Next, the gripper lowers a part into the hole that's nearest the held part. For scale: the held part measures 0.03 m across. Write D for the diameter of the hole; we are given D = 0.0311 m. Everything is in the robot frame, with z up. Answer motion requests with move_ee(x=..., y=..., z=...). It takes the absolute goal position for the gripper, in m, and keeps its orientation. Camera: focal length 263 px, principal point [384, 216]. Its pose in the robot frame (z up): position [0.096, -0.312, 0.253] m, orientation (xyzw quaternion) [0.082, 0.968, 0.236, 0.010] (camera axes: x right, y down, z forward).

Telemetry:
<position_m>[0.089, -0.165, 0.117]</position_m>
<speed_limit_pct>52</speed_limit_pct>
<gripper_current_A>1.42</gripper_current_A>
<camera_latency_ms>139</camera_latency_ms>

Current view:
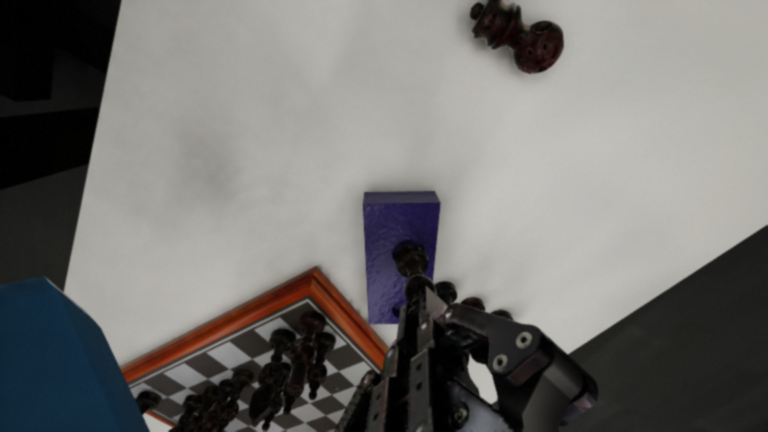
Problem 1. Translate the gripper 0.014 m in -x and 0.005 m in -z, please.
move_ee(x=0.075, y=-0.165, z=0.112)
